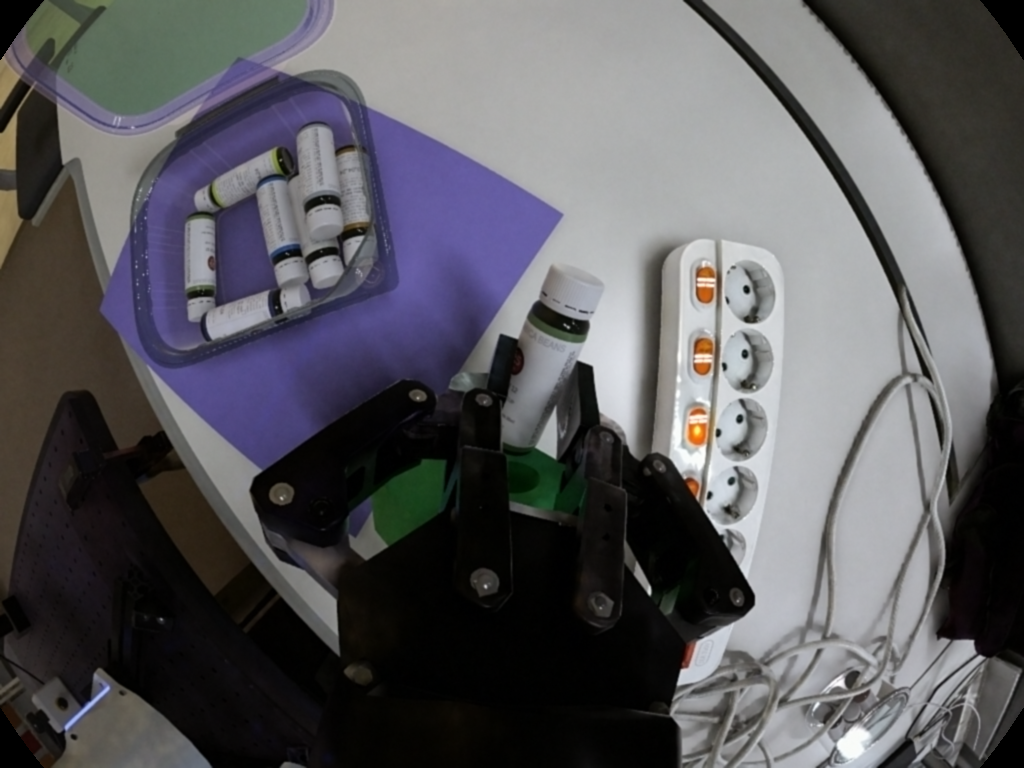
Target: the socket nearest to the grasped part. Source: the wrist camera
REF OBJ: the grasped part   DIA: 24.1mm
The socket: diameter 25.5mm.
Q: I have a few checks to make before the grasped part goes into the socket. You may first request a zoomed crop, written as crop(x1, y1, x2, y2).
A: crop(340, 230, 690, 580)
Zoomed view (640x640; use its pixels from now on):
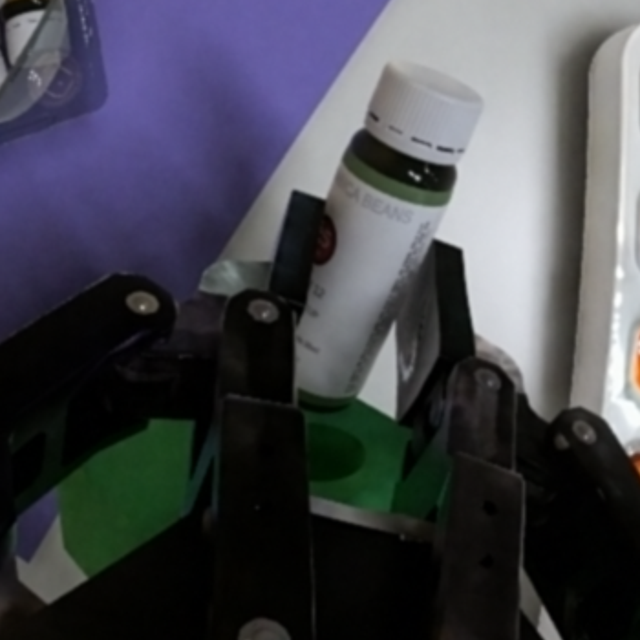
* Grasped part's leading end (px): (308, 385)
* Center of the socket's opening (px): (312, 450)
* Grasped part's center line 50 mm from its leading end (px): (384, 205)
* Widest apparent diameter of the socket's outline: 108 px
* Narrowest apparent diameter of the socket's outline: 58 px
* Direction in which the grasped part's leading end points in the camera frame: [-0.32, 0.82, 0.48]
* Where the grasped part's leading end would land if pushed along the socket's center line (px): (305, 426)
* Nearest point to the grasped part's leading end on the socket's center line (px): (316, 408)
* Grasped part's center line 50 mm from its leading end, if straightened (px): (325, 181)
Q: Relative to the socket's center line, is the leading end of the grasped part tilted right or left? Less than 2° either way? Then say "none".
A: Left
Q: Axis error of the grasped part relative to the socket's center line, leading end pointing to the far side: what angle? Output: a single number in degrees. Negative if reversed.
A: 9
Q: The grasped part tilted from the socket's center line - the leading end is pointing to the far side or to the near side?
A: Far side
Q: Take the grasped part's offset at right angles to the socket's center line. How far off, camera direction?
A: 10.8 mm too far from the camera.
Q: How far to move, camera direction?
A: 10.8 mm toward the camera.
